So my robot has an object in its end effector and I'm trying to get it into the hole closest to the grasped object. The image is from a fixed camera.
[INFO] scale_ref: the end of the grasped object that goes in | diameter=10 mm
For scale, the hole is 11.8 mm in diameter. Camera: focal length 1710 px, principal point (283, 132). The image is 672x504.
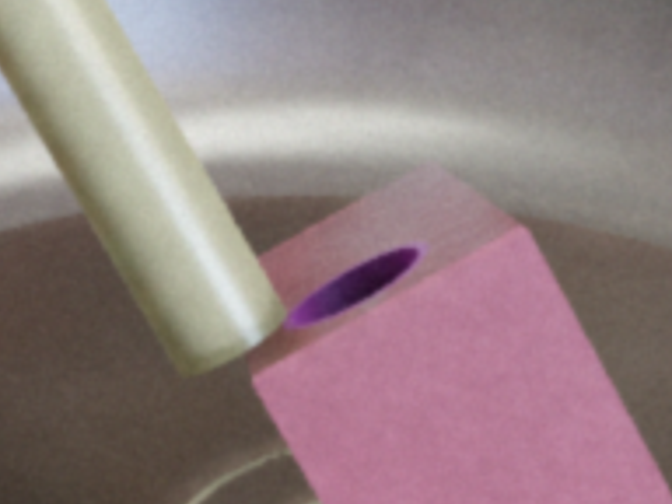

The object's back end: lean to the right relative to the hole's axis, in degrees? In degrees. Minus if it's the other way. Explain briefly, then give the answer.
Leading end at (233, 342)
30 mm back along its center line: (44, 20)
If it were straight, that would be at (47, 18)
The difference has a component of 3.1 px to the left
At about 12.75 px/mm, that's 3.1 / 12.75 = 0.2 mm
Its back end leans asin(0.2 / 30) = 0° that way
Answer: 0

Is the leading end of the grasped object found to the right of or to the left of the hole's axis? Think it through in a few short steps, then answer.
Leading end at (233, 342), hole at (355, 285)
Gap along the axis ≈ 0.6 mm
Pushed straight in, it lands at (237, 349)
Its miss has a component of 134.4 px to the left
Scale that way ≈ 12.4 px/mm
Offset = 134.4 / 12.4 = 10.8 mm
Answer: left
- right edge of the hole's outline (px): (418, 248)
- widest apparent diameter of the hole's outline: 146 px
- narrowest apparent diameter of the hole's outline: 33 px
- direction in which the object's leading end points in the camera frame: [0.49, 0.86, 0.12]
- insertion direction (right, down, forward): [0.48, 0.87, 0.13]
